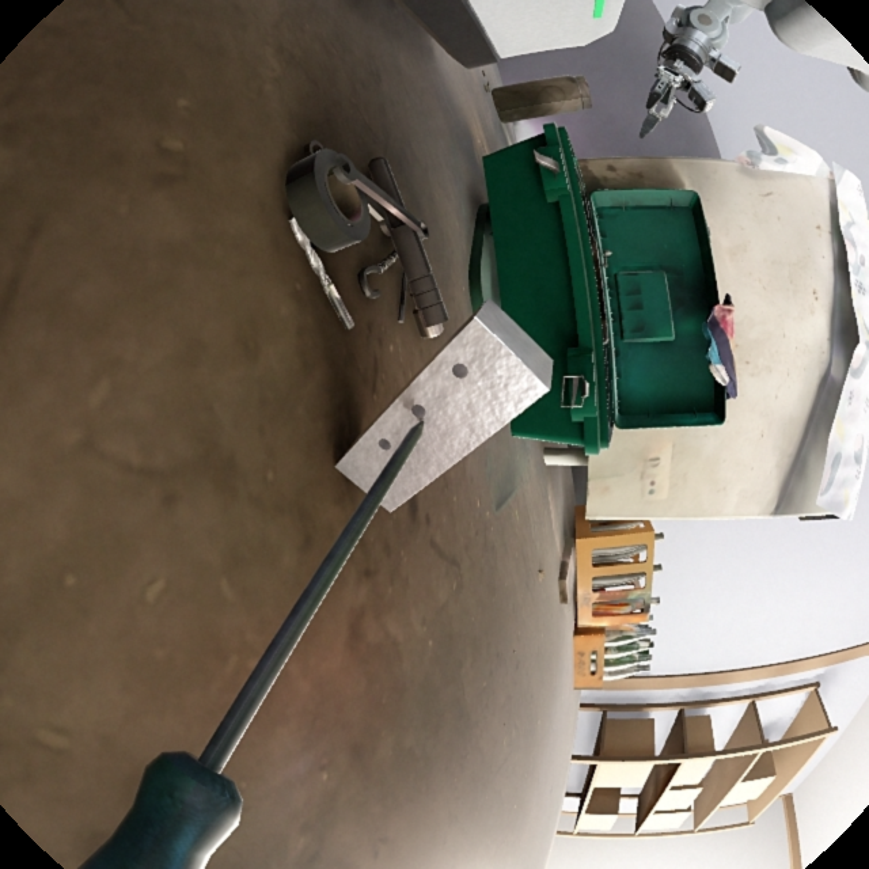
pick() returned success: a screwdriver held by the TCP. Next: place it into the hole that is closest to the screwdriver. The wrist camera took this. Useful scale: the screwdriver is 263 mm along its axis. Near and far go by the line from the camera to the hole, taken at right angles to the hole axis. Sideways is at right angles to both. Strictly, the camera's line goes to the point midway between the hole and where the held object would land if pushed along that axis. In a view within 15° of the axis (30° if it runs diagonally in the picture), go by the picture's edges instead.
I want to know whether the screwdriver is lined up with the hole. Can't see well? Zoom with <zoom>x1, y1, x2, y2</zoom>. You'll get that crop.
<zoom>350, 350, 490, 490</zoom>
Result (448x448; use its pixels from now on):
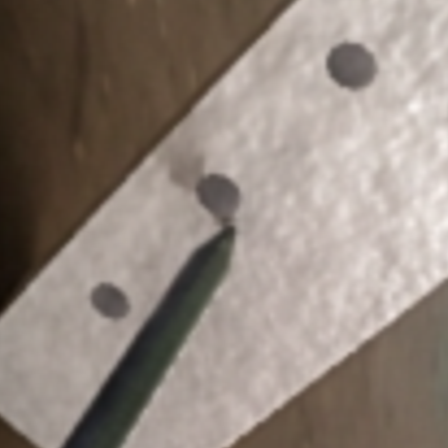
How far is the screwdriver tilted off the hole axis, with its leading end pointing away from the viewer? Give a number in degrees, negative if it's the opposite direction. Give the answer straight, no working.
0
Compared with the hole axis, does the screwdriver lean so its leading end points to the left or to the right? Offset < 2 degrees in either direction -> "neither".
neither
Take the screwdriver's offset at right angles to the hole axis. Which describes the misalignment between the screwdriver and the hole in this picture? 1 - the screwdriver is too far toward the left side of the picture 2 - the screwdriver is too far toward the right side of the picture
2
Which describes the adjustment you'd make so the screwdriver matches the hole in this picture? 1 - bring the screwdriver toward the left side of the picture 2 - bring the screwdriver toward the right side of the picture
1
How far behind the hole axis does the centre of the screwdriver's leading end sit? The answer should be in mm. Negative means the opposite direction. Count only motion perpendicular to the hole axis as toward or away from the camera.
3.9
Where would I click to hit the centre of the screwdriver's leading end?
(230, 231)
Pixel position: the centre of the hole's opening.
(218, 194)
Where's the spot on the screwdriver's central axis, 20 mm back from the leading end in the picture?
(177, 314)
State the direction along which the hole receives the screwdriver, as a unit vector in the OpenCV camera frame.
[0.30, -0.54, 0.78]
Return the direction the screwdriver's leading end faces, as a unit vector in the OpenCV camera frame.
[0.31, -0.54, 0.79]
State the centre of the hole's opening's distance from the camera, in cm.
17.0 cm
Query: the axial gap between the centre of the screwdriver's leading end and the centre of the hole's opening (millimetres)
0.3
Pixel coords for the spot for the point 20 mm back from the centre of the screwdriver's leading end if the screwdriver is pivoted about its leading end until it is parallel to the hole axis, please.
(178, 315)
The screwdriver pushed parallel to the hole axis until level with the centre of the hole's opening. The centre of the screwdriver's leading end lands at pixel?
(231, 230)
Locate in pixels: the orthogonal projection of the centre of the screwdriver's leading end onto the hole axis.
(217, 195)
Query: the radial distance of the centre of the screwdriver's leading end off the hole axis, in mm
5.6
